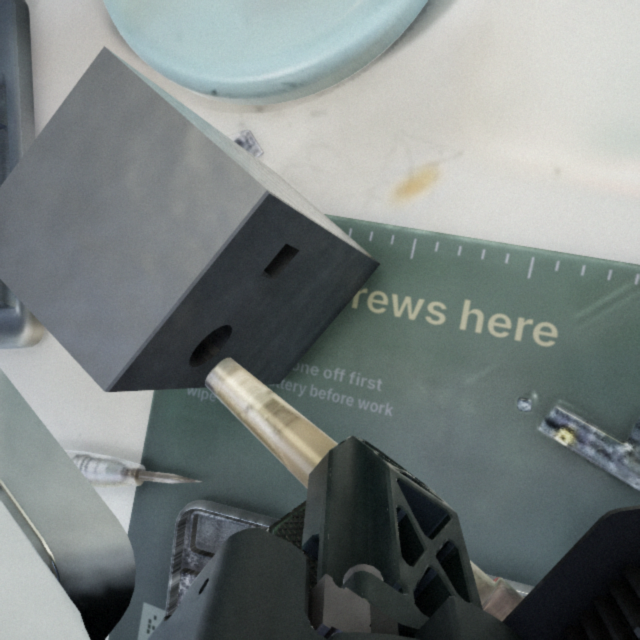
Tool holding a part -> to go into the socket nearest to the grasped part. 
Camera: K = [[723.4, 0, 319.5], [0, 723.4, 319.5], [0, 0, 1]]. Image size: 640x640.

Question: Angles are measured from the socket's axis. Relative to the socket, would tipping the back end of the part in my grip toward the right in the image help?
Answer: No

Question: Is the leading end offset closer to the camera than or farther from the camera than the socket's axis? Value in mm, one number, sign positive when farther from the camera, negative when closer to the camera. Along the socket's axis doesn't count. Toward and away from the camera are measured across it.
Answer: -5

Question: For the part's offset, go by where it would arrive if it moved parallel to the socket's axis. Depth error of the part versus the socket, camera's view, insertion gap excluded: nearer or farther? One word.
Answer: nearer
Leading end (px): (217, 371)
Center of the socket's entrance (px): (210, 346)
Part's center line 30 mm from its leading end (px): (309, 454)
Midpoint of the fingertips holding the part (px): (343, 477)
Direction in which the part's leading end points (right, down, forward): [-0.74, -0.63, 0.23]
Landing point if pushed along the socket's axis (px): (196, 350)
